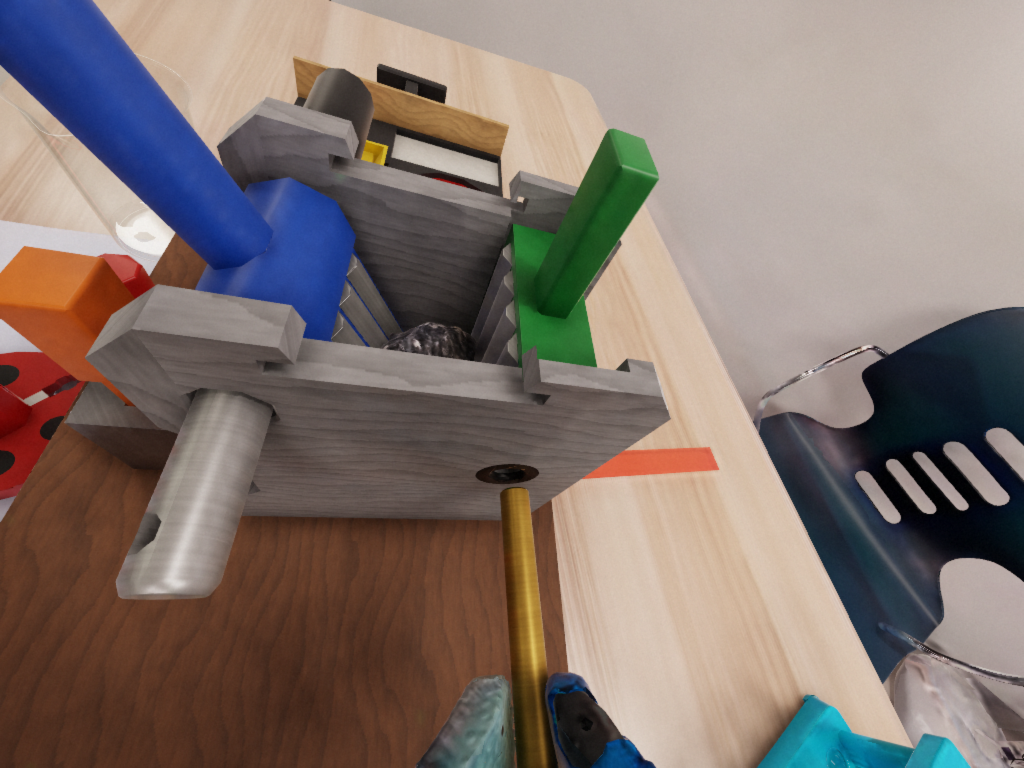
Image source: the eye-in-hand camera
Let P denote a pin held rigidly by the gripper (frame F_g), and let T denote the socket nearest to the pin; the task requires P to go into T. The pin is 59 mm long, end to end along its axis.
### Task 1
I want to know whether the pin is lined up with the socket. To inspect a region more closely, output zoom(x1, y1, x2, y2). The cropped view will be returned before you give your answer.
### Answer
zoom(380, 410, 570, 600)
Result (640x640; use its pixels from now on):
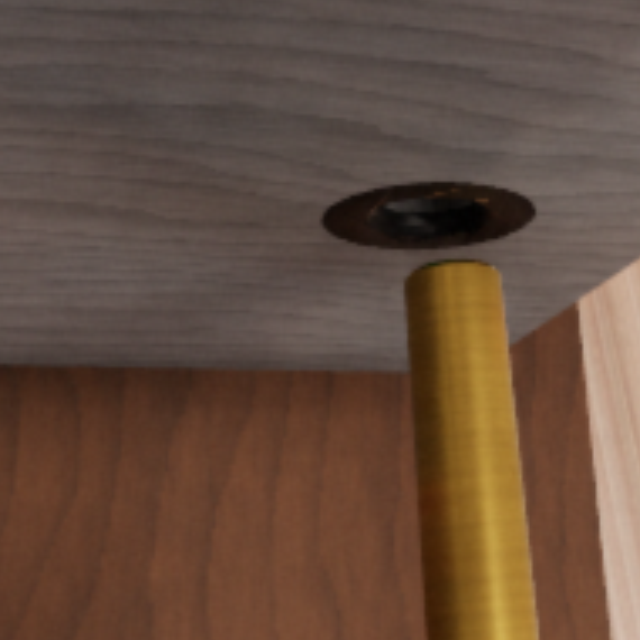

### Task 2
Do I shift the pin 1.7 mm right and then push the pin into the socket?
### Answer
No. That move goes the wrong way. Swing the pin's back end 3° left and 3° to the far side, pivoting on its leading end. Move the pin 1.7 mm left. Then slide it straight in.

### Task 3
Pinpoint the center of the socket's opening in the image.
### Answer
(429, 216)

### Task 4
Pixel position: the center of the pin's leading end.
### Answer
(451, 273)

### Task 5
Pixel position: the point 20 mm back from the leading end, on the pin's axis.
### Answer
(474, 537)

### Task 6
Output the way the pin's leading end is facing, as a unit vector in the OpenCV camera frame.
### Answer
[-0.08, -0.82, 0.56]

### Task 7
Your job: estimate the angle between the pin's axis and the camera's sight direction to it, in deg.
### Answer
71°

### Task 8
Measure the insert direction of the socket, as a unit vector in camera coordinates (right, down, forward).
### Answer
[-0.03, -0.86, 0.51]

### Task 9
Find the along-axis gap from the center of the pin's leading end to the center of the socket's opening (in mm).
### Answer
4.7 mm

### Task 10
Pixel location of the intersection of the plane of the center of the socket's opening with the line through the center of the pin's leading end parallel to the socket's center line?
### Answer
(450, 217)
